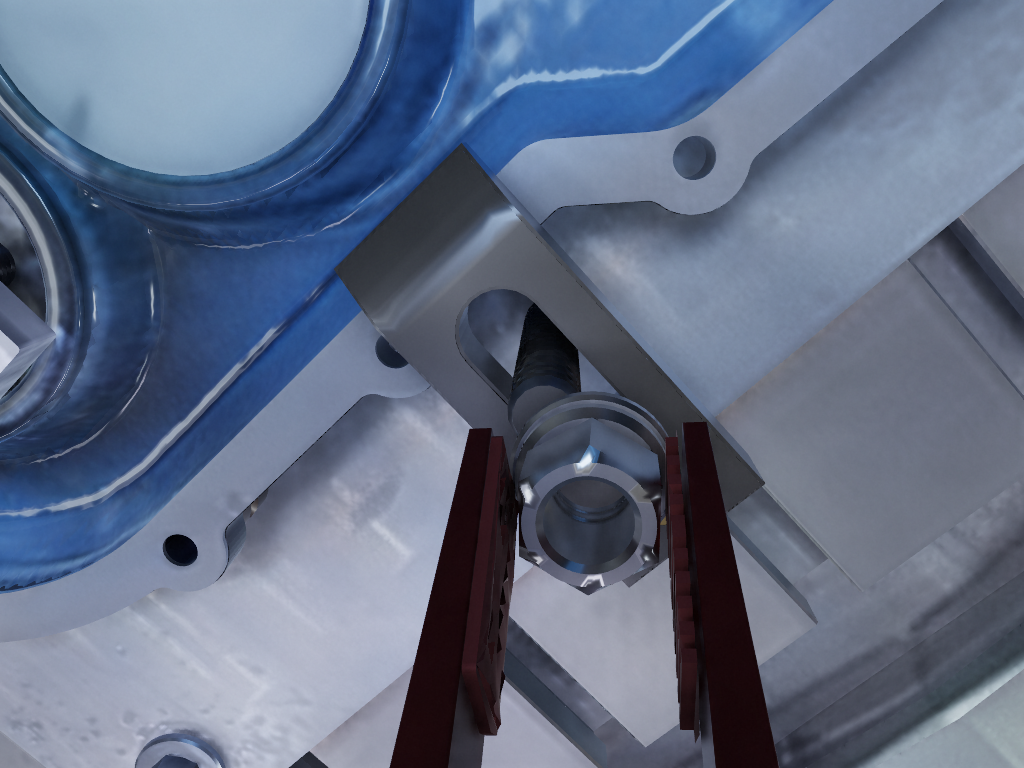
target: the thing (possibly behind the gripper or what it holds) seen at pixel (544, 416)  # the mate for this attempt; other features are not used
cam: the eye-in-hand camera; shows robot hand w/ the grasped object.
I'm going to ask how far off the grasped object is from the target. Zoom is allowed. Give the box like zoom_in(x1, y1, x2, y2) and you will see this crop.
zoom_in(500, 380, 740, 620)
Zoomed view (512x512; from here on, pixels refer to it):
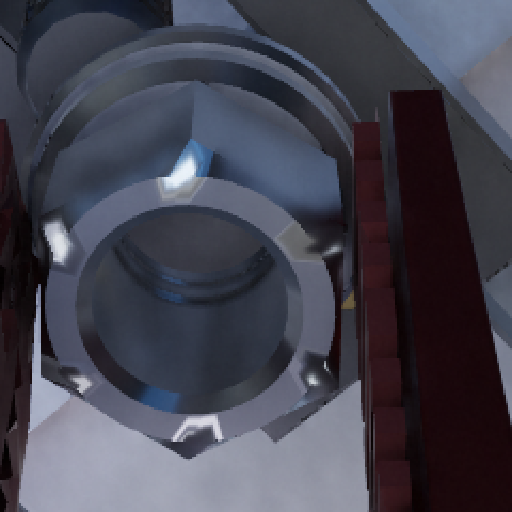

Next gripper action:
Tilt the grasped object's back end 3.6° right, pivoting on its leading end. Shift the grasped object 9.0 mm left and 10.4 mm towards the camera. Then guide it straight on.

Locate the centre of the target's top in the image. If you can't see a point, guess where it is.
(95, 77)

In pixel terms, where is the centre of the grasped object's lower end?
(197, 194)

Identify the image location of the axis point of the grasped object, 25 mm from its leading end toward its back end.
(188, 311)

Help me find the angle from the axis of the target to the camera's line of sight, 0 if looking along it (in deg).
18.7°

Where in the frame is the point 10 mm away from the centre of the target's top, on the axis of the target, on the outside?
(92, 115)

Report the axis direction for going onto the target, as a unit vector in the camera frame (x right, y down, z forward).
[0.06, -0.28, 0.96]

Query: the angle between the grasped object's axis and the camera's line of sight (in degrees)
21.0°

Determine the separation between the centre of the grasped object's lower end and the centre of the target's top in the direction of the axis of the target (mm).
2.8 mm

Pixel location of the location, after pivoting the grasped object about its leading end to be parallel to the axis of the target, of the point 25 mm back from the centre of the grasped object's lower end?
(209, 319)

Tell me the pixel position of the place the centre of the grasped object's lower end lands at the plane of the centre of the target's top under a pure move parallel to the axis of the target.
(196, 183)
